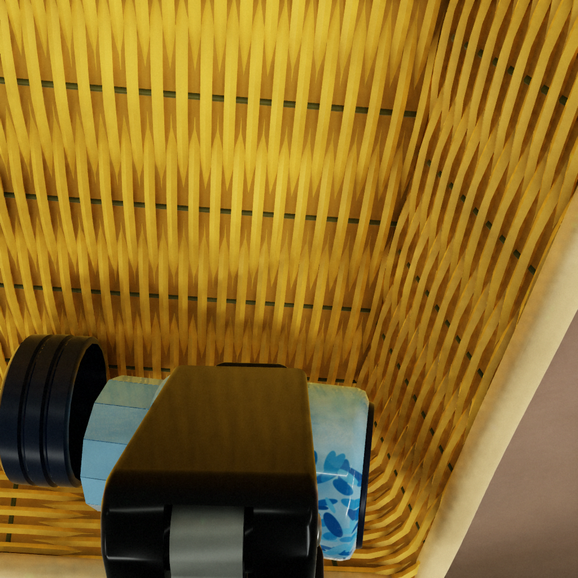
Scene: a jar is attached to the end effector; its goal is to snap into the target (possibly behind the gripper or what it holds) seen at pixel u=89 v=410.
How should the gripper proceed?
Tilt the jar's back end 3.9° toward the top of the picture and 8.5° away from the viewer, pivoting on its leading end. Move the jar 8.7 mm toward the top of the picture and 2.7 mm away from the viewer. Then guide it straight in.
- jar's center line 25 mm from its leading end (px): [191, 451]
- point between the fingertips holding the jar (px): [252, 438]
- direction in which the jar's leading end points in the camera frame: [-0.99, -0.09, 0.14]
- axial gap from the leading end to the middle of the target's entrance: 7.9 mm
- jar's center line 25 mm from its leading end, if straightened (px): [194, 445]
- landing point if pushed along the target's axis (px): [83, 440]
